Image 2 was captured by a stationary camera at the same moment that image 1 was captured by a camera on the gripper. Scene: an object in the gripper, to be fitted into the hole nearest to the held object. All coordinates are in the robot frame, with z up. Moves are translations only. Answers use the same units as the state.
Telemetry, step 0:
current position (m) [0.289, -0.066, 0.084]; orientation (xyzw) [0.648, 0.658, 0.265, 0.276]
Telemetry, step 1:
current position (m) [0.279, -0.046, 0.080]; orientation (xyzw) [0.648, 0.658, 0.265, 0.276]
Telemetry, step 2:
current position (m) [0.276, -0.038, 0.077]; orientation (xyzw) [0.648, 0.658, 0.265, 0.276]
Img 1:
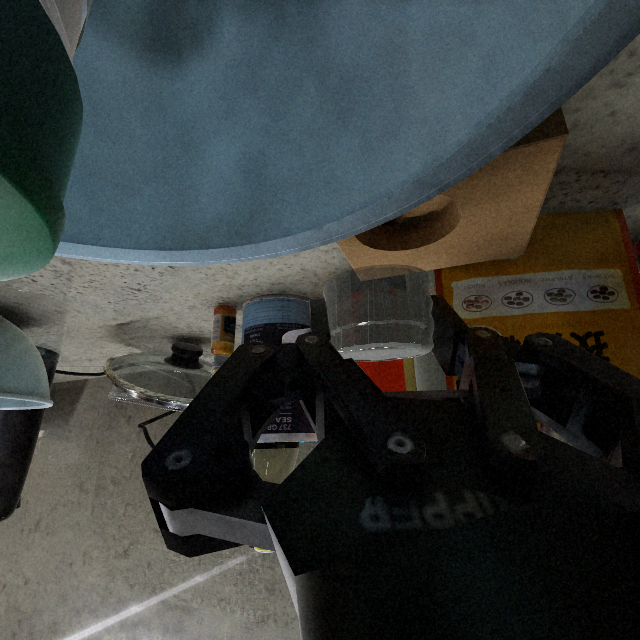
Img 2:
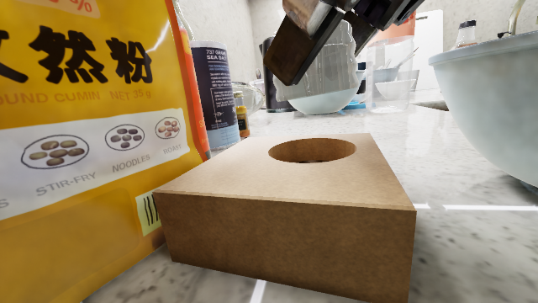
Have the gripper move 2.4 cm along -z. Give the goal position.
[0.276, -0.038, 0.053]

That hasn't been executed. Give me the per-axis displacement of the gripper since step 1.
[-0.003, 0.008, -0.003]
